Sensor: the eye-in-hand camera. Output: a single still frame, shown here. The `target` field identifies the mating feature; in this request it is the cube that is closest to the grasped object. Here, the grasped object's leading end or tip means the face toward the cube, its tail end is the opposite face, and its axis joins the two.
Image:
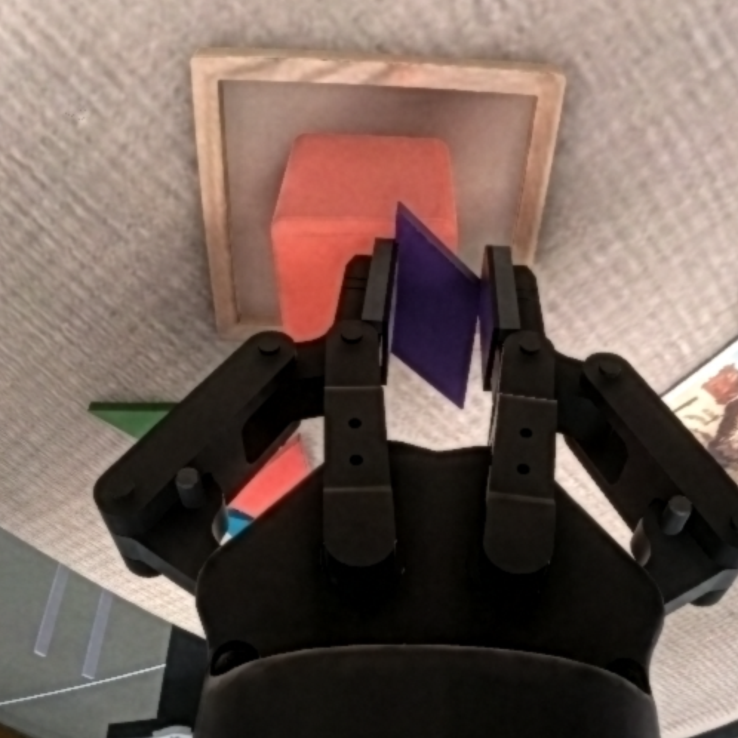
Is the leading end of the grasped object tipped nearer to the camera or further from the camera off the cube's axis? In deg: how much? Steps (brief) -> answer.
If it were straight, the grasped object would be seen about 41° from end-on
It's seen about 41° from end-on
Its tail end leans 41 - 41 = 0°
Final answer: 0°

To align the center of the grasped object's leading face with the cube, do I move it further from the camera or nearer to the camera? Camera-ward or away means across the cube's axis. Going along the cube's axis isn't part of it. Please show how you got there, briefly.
Leading end at (433, 310), cube at (365, 297)
Gap along the axis ≈ 2.1 mm
Pushed straight on, it lands at (433, 305)
Its miss has a component of 8.6 px further from the camera
Scale that way ≈ 2.55 px/mm
Offset = 8.6 / 2.55 = 3.4 mm
Final answer: nearer

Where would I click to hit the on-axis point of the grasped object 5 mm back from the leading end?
(433, 321)

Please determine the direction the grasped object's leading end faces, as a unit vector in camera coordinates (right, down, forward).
[0.01, -0.55, 0.83]

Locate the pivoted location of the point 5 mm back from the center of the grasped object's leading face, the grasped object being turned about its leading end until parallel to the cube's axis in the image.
(434, 321)

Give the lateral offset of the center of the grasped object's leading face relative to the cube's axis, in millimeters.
20.9
